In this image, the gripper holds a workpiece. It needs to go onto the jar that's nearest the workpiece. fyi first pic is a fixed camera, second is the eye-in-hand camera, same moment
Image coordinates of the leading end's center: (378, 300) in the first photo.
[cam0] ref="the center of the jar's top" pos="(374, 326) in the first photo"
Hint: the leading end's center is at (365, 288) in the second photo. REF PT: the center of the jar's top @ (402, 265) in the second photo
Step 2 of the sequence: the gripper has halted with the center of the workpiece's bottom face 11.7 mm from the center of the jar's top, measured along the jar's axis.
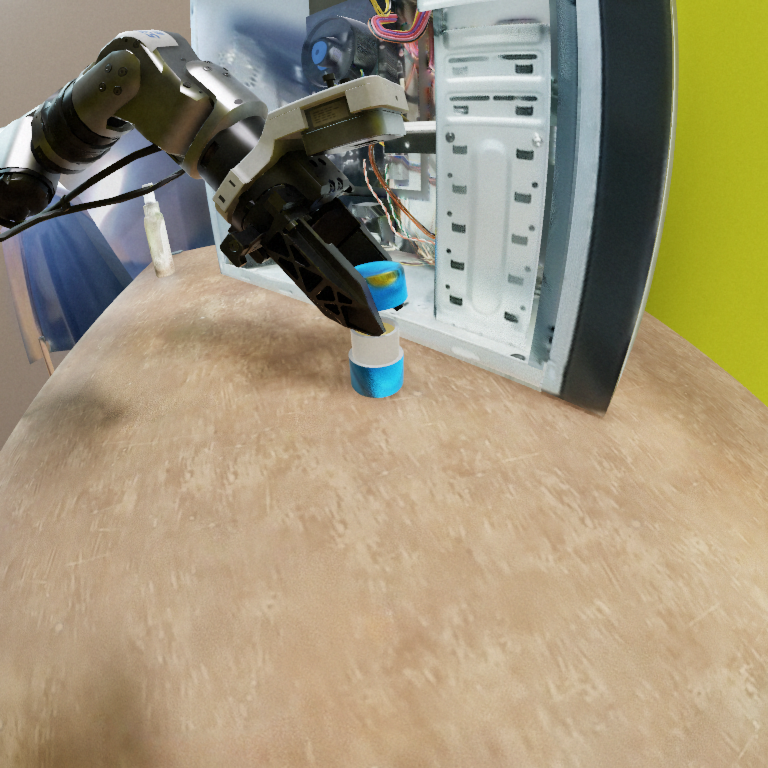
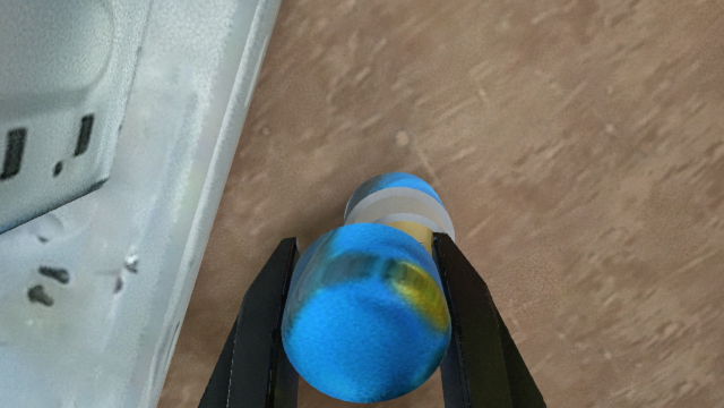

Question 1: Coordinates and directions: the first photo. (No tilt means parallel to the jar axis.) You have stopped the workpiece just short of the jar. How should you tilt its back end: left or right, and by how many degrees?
Right, 7°
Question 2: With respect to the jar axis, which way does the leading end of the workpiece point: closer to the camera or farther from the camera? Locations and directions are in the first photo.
Closer
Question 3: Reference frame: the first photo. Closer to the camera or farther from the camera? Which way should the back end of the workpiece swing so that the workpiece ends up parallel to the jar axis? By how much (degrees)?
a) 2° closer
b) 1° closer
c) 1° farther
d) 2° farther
a
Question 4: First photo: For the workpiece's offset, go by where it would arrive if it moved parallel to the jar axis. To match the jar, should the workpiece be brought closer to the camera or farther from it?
Closer
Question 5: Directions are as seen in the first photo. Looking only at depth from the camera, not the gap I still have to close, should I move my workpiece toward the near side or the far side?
Toward the near side.
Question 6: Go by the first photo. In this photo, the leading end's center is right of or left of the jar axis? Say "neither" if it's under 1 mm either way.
Right
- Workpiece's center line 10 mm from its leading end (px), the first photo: (375, 283)
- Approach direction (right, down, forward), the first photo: [0.03, 0.81, 0.58]
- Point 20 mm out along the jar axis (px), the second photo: (409, 301)
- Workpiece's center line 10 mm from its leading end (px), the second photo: (366, 314)
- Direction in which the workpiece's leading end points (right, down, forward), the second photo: [0.00, -0.38, 0.92]
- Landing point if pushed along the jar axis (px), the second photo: (365, 267)
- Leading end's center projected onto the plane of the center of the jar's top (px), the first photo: (379, 319)
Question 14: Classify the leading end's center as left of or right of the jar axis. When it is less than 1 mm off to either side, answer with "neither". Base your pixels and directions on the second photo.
Left
